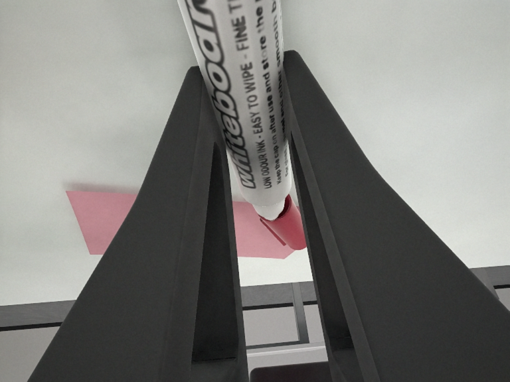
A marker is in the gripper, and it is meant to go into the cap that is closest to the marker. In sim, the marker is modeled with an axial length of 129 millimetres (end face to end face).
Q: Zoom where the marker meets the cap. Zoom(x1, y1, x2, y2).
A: zoom(210, 160, 350, 300)
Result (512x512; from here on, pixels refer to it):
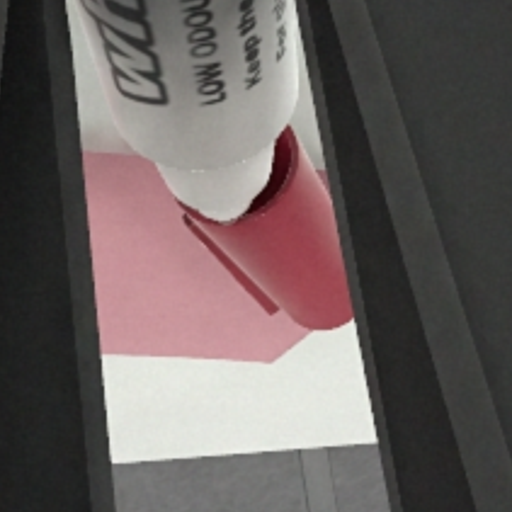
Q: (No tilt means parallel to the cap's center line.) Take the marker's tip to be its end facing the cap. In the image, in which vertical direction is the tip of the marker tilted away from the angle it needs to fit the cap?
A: Down
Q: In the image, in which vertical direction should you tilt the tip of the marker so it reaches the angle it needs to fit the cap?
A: Up
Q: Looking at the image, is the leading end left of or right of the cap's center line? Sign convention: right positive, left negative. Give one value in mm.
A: 0.8
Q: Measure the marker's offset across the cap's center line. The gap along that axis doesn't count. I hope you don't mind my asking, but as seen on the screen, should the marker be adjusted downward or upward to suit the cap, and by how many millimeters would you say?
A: Upward, 9.3 mm
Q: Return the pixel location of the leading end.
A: (228, 221)
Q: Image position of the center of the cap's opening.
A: (231, 161)
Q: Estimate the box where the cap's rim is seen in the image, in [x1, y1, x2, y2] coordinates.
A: [175, 107, 290, 218]
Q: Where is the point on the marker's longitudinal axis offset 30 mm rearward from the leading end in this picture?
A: (197, 57)
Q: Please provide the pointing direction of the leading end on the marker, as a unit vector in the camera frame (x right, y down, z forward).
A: [0.13, 0.53, 0.83]
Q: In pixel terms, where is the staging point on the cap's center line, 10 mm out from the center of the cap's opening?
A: (202, 122)
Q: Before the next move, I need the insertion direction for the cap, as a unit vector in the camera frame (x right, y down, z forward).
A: [0.36, 0.45, 0.82]
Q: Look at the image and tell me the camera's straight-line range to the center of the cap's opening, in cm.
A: 12.4 cm
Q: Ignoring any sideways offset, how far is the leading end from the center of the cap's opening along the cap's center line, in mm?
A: 4.5 mm
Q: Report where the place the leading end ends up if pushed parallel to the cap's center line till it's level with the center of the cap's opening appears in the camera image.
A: (241, 237)
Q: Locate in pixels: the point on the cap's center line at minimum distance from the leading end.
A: (218, 144)
